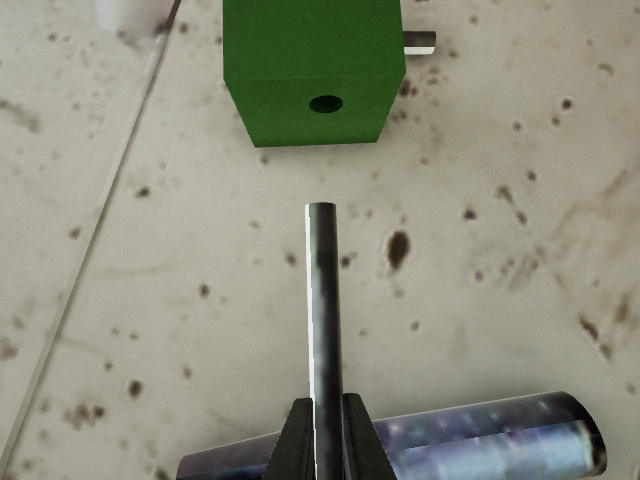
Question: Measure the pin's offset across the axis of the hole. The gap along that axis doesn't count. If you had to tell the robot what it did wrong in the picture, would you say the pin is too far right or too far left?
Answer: I'd say it's too far left.
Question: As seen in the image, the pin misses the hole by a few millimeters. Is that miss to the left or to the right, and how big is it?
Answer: To the left, 3 mm
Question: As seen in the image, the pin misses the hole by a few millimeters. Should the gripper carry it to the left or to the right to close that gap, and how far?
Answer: To the right, 3 mm
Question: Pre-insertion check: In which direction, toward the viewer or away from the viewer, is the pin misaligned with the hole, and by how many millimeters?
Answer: Toward the viewer, 12 mm
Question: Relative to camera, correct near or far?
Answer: Far
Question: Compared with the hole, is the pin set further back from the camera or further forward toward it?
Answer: Further forward
